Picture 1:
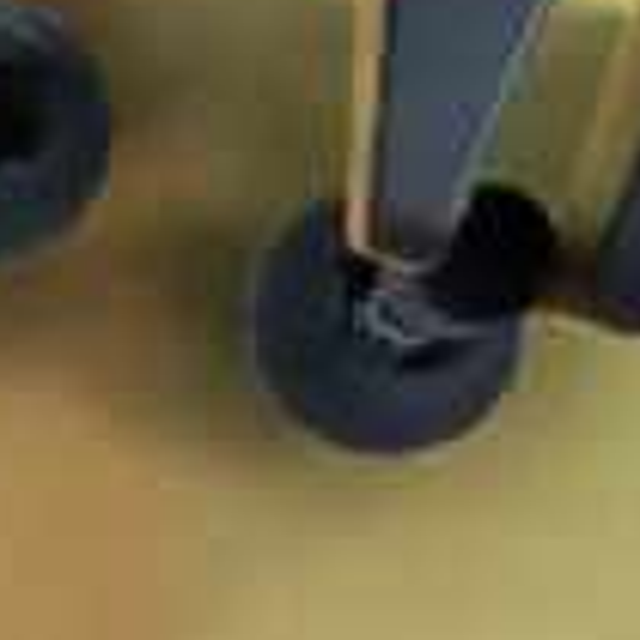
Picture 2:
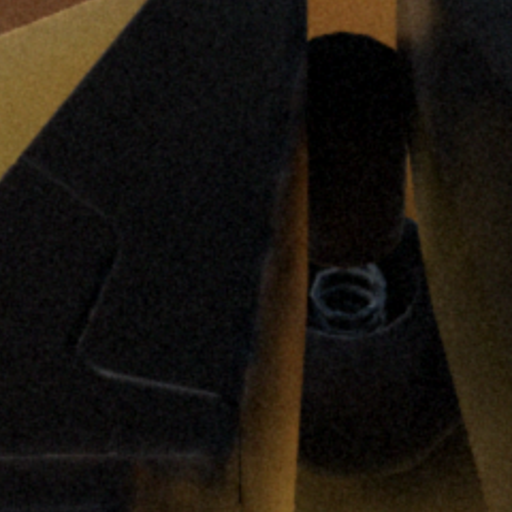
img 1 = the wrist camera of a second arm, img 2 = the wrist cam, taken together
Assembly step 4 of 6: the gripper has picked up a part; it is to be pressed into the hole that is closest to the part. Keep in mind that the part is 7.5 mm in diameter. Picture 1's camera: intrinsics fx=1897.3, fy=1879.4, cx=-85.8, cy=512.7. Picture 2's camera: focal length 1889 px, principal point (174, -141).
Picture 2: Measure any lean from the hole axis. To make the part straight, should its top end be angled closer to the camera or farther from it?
It should be angled closer to the camera.

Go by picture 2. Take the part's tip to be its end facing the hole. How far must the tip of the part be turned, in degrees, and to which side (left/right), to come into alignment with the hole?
4 degrees, right

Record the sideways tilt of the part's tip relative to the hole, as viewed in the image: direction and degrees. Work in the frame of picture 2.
Left, 4°
